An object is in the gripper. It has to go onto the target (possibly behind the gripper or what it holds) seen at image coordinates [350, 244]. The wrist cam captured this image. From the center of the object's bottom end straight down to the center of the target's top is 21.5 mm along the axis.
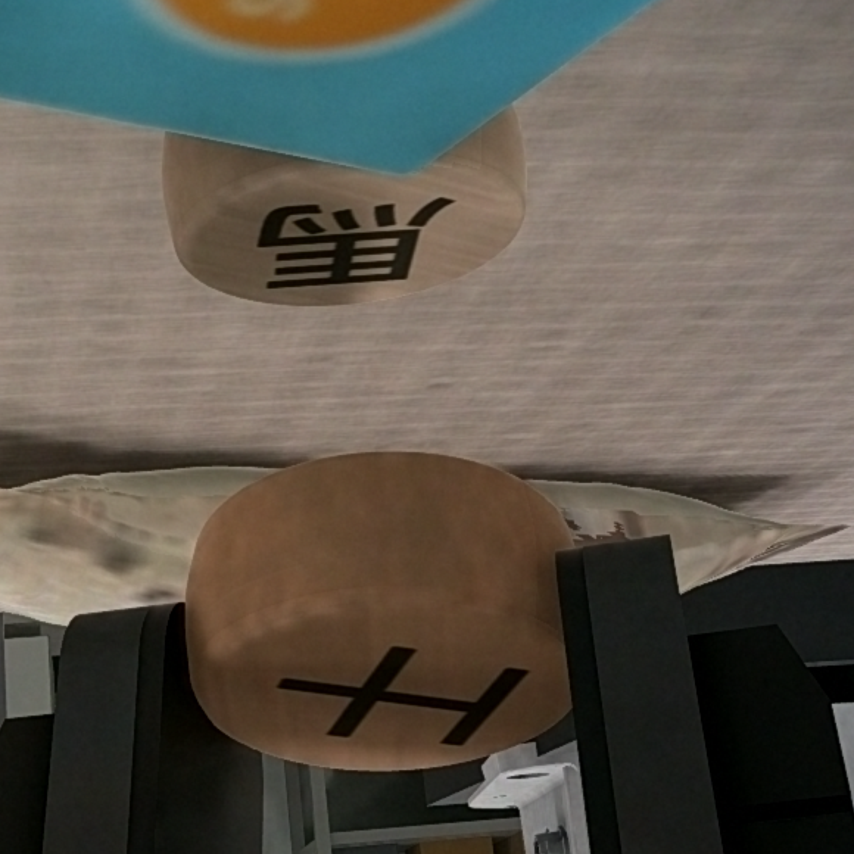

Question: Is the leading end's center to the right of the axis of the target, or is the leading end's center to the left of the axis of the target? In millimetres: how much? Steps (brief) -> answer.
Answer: Leading end at [382, 547], target at [350, 244]
Gap along the axis ≈ 21.5 mm
Pushed straight on, it lands at [348, 244]
Its miss has a component of 2.5 px to the left
Scale that way ≈ 14.54 px/mm
Offset = 2.5 / 14.54 = 0.2 mm
So: Left, 0.2 mm
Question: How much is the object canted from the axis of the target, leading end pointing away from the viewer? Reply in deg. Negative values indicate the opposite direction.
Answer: 17
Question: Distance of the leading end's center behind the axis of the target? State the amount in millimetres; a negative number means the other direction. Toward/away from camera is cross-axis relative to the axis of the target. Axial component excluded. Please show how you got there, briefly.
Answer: Leading end at [382, 547], target at [350, 244]
Gap along the axis ≈ 21.5 mm
Pushed straight on, it lands at [348, 244]
Its miss has a component of 0.6 px toward the viewer
Scale that way ≈ 5.79 px/mm
Offset = 0.6 / 5.79 = 0.1 mm
So: -0.1
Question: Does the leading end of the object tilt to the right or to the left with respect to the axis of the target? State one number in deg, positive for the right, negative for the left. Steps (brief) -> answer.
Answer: Leading end at [382, 547]
10 mm back along its center line: [388, 689]
If it were straight, that would be at [399, 702]
The difference has a component of 9.4 px to the left
At about 16.11 px/mm, that's 9.4 / 16.11 = 0.6 mm
Its tail end leans asin(0.6 / 10) = 3° that way, so its leading end points to the right
So: 3
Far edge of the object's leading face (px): [388, 635]
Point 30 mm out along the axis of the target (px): [399, 678]
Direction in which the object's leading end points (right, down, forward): [0.00, -0.81, 0.59]
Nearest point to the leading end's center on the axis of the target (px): [384, 547]
